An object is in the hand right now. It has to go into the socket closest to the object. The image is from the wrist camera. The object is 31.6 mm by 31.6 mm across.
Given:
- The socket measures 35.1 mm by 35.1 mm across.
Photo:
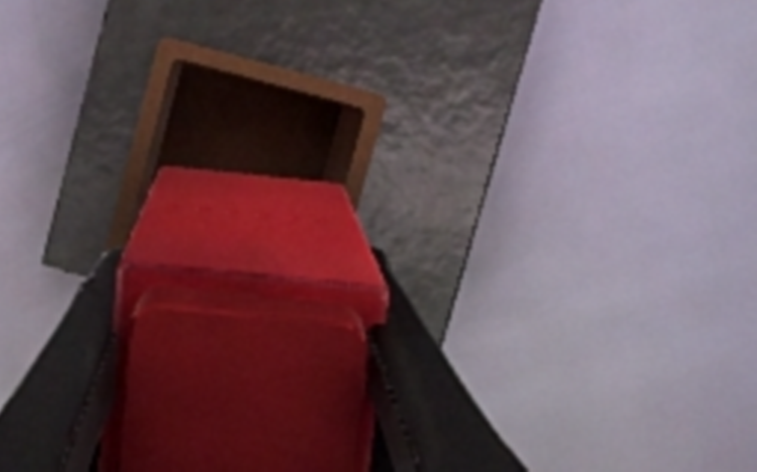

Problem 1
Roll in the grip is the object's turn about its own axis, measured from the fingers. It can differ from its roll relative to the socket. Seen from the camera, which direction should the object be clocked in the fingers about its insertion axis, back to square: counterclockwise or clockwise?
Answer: counterclockwise
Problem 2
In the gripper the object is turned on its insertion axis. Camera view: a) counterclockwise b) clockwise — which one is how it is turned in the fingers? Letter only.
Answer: b
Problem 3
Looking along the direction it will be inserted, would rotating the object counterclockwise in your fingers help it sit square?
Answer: Yes
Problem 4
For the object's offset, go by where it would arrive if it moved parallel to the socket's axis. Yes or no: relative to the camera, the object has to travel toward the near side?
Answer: Yes
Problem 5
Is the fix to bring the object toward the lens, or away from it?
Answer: Toward the lens, 13.2 mm.
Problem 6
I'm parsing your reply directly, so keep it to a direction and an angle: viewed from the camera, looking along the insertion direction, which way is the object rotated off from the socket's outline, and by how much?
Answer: counterclockwise 9°
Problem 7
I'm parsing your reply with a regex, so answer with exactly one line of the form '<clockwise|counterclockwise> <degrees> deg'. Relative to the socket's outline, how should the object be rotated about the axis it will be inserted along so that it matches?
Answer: clockwise 9 deg
